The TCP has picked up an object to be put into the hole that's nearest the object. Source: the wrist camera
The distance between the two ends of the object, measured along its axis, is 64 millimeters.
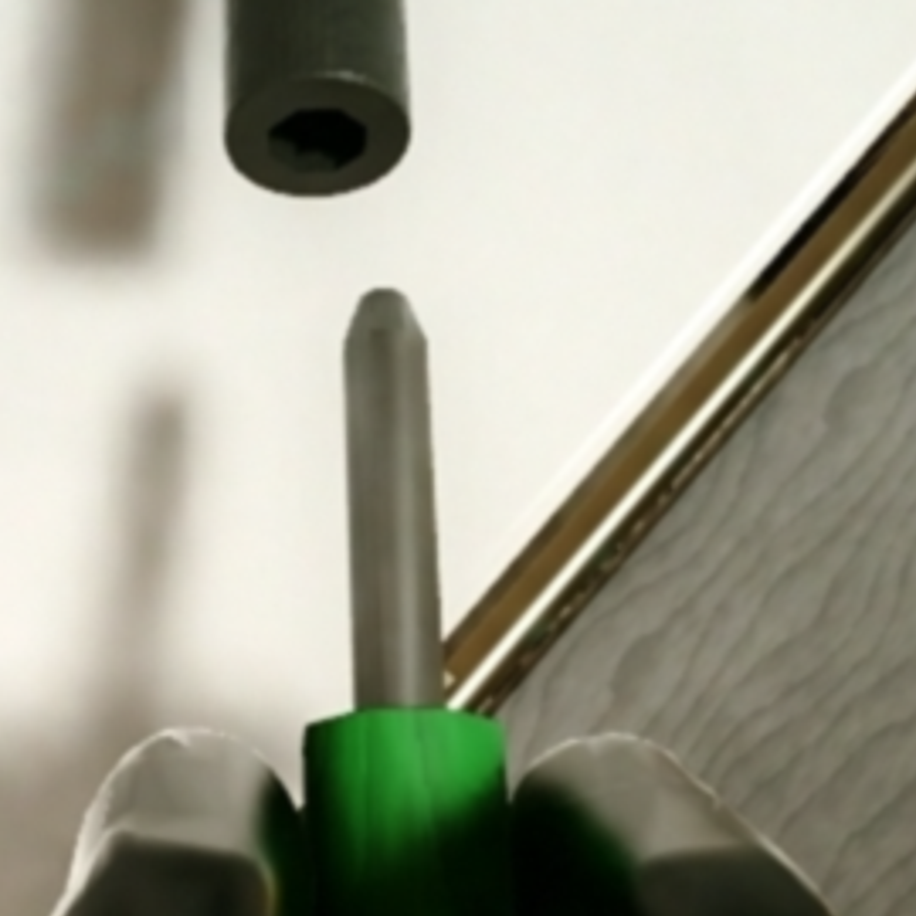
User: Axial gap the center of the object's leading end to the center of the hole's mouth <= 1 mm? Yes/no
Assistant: no
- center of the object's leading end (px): [381, 298]
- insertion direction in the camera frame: [-0.01, -0.96, 0.28]
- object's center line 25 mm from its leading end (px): [393, 569]
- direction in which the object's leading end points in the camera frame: [-0.01, -0.95, 0.30]
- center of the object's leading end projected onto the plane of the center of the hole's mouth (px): [377, 194]

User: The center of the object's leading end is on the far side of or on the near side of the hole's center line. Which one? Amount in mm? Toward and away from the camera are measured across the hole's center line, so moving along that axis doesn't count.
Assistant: 7.7 mm to the far side

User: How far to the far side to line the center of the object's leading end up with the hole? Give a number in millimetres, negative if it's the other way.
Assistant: -7.7

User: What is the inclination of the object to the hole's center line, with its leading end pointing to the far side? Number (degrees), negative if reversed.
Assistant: 1
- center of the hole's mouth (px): [317, 141]
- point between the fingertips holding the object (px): [402, 806]
